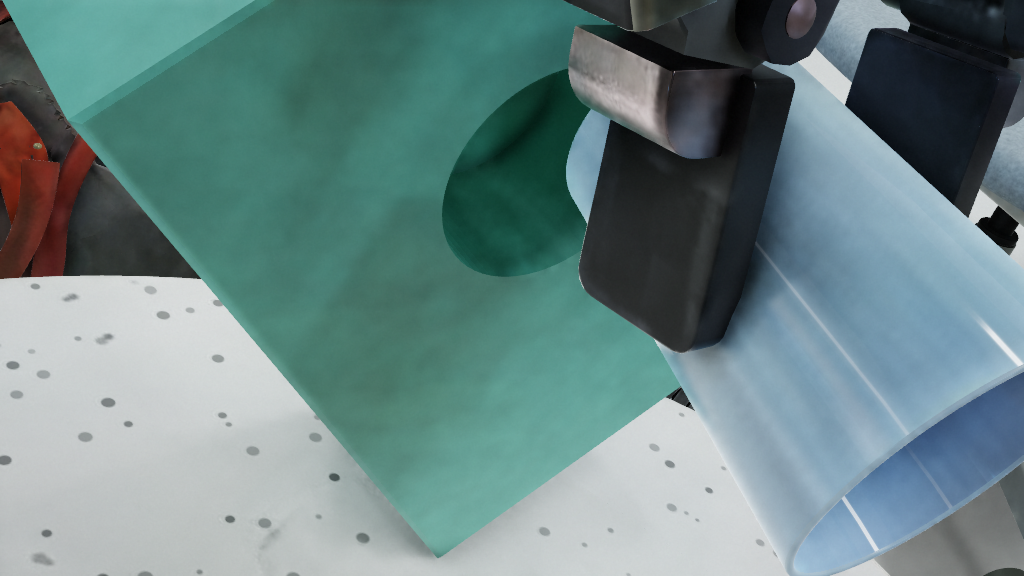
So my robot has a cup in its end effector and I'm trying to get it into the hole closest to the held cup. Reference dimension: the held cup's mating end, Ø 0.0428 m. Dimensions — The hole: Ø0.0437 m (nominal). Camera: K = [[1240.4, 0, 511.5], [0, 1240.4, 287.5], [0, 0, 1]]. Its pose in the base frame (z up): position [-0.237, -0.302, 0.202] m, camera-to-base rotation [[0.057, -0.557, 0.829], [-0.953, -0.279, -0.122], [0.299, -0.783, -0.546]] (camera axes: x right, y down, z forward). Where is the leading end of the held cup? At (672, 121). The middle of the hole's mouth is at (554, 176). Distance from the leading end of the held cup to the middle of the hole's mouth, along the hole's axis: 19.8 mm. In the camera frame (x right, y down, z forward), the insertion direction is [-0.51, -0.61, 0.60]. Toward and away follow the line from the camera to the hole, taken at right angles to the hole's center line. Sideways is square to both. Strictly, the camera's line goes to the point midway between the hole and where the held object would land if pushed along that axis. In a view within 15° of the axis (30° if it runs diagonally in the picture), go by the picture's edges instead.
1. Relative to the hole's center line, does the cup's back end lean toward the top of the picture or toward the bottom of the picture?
Down
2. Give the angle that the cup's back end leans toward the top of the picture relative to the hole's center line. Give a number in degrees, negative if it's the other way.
-7.2
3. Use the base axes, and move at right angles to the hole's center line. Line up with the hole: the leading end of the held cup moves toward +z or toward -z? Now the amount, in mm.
23.4 mm -z
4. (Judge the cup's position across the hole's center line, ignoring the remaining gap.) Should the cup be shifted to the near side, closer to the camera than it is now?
No
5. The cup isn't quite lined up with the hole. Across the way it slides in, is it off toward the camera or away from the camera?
toward
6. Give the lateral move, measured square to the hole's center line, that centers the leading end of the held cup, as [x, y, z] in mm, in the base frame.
[-0.1, 0.1, -23.4]
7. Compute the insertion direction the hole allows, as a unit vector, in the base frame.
[0.81, 0.58, 0.00]
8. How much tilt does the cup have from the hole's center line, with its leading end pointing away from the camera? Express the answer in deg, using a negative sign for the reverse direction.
-6.2
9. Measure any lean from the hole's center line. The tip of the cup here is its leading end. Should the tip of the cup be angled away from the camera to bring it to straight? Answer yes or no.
yes
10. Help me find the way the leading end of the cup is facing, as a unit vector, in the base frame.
[0.79, 0.59, 0.16]
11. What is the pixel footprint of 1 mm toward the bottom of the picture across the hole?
5.8
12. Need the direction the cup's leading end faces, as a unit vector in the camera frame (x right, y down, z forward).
[-0.47, -0.73, 0.50]
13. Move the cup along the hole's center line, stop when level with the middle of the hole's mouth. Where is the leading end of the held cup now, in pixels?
(600, 56)
